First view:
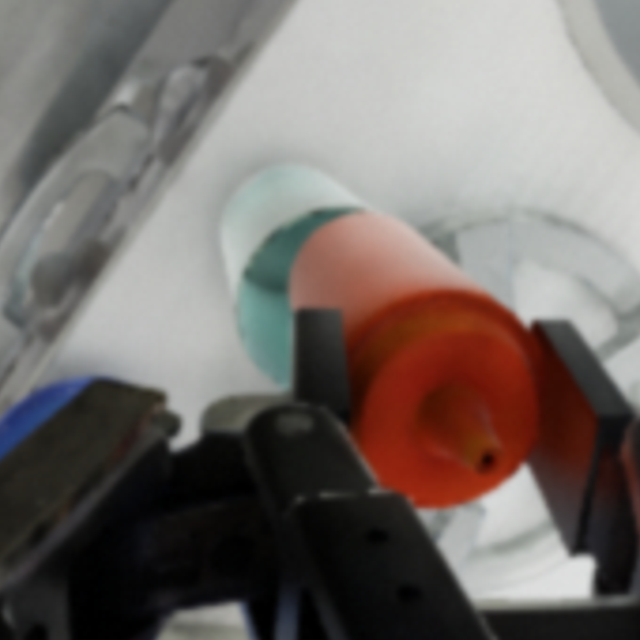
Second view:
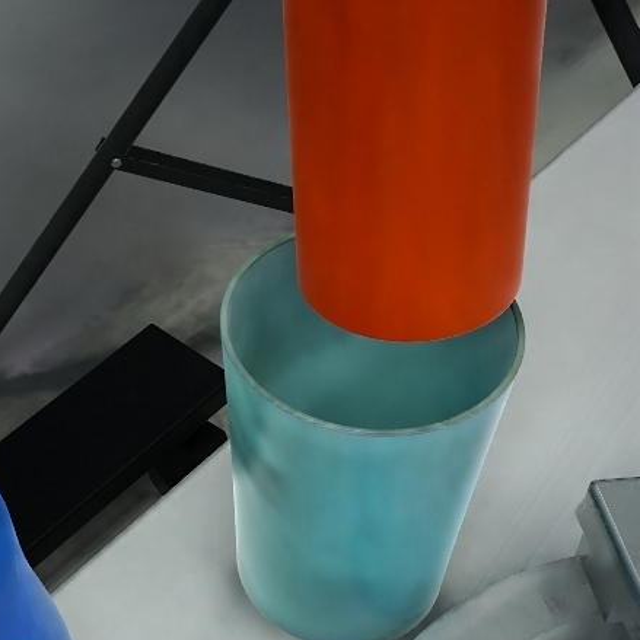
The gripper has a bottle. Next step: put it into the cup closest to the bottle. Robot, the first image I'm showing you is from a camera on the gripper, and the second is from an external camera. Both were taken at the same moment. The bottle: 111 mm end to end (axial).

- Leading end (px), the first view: (363, 286)
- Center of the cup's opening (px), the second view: (370, 319)
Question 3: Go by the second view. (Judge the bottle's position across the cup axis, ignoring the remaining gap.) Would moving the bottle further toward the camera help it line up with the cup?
Yes
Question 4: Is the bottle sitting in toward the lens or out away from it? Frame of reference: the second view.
out
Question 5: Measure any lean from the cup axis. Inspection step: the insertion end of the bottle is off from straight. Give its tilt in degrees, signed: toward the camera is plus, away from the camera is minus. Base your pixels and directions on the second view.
6°
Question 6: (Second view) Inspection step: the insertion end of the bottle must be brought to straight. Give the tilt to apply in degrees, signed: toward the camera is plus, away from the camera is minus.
-6°
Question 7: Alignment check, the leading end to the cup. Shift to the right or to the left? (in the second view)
Left
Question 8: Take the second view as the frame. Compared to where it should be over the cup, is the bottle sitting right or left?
right
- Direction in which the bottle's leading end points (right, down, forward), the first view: [-0.02, -0.16, 0.99]
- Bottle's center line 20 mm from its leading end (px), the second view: (409, 167)
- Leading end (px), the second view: (407, 276)
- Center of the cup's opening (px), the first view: (336, 305)
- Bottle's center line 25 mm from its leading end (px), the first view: (380, 312)
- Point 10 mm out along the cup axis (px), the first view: (345, 320)
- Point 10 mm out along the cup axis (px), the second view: (376, 273)
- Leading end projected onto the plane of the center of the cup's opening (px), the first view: (359, 280)
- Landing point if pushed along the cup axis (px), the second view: (404, 296)
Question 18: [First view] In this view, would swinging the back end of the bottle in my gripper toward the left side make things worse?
Yes
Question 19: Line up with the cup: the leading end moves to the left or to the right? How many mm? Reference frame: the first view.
5.1 mm left
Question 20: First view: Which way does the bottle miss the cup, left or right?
right
